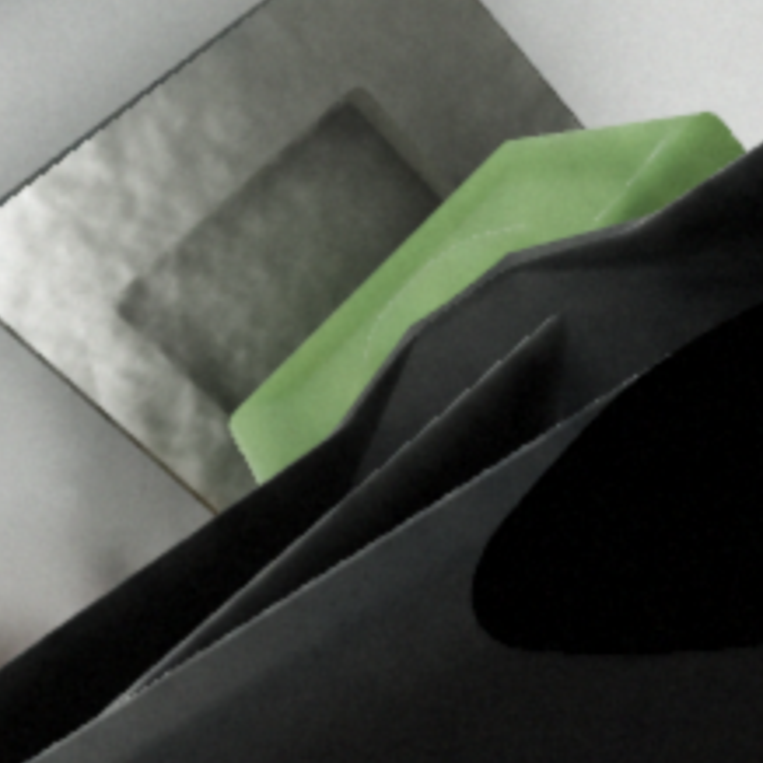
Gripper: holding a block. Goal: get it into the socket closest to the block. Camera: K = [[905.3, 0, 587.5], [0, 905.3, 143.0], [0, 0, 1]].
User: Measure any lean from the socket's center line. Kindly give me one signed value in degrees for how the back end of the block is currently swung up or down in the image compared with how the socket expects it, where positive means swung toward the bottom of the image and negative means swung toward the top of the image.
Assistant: +6°

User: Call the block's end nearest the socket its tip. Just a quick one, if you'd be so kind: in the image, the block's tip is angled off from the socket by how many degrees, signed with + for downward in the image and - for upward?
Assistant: -6°

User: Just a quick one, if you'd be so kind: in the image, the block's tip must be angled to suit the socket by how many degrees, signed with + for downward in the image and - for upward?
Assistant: +6°

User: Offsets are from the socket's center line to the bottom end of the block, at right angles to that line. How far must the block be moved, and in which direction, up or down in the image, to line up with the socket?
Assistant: 12.8 mm up

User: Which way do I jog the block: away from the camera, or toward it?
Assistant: toward
